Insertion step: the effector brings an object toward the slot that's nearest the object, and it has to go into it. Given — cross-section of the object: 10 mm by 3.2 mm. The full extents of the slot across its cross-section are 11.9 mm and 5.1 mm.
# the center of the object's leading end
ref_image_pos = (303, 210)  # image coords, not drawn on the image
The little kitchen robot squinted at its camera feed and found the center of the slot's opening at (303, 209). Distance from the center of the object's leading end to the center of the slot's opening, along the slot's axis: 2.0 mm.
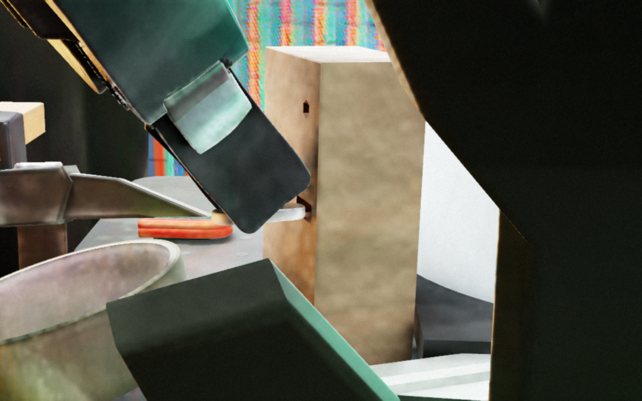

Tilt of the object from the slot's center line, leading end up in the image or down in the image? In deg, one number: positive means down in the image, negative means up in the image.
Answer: -1
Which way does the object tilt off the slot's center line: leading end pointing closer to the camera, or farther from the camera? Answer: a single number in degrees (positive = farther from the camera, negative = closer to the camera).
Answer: 0
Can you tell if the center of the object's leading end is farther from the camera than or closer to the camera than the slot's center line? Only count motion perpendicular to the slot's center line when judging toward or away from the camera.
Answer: Closer
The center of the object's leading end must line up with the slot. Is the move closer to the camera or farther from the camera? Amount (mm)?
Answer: 5.2 mm farther
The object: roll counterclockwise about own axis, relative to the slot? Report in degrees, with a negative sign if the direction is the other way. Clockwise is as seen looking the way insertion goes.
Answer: 7
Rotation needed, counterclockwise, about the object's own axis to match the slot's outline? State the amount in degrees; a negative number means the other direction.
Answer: -7
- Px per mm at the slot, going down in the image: 3.8
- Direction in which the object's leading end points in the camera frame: [0.94, -0.08, 0.34]
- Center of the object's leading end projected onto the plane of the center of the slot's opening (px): (310, 209)
